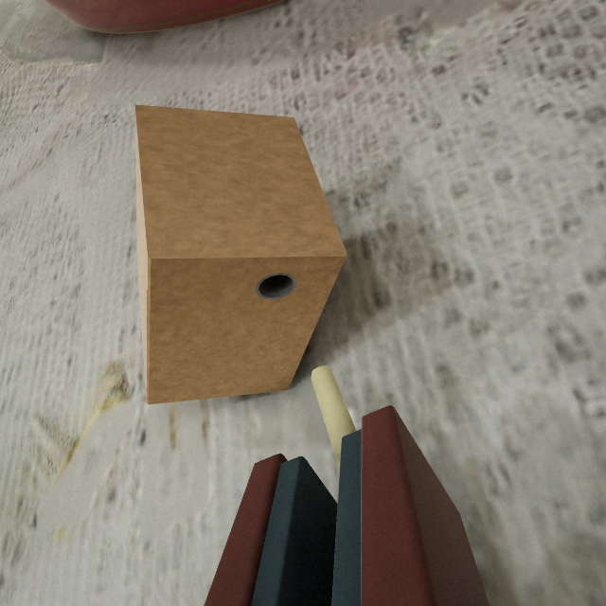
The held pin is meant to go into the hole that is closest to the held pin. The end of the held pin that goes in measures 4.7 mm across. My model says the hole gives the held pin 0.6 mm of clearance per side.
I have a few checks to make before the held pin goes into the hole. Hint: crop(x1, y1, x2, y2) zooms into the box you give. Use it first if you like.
crop(160, 210, 400, 450)
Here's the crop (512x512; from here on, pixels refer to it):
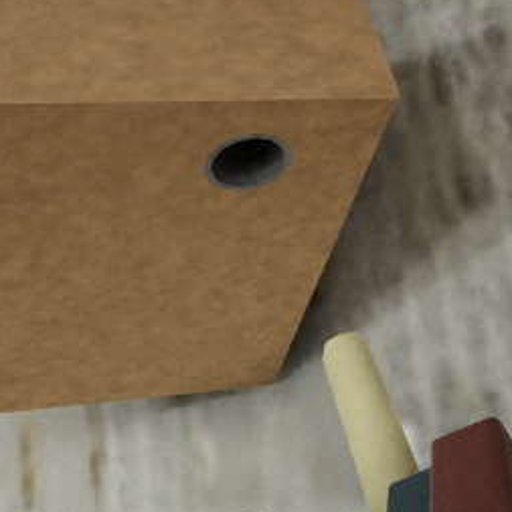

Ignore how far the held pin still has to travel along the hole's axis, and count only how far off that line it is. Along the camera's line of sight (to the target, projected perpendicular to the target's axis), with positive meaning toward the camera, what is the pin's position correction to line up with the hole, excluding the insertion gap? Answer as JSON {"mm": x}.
{"mm": 2.5}

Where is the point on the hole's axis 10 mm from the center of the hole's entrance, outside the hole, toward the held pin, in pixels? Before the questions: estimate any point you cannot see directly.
(276, 269)

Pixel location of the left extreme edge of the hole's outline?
(211, 173)

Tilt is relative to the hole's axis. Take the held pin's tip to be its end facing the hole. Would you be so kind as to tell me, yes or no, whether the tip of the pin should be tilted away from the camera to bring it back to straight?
Yes

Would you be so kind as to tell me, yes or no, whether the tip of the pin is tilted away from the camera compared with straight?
No

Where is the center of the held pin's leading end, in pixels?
(340, 339)

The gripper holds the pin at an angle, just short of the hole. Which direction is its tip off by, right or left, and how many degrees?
Left, 4 degrees

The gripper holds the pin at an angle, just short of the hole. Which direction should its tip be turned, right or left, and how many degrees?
Right, 4 degrees

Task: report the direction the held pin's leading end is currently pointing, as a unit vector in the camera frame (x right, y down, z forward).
[-0.32, -0.87, 0.37]

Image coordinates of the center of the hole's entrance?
(248, 163)

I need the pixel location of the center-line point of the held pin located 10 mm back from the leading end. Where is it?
(389, 474)

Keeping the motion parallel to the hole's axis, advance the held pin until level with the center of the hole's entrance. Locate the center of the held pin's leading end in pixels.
(291, 170)
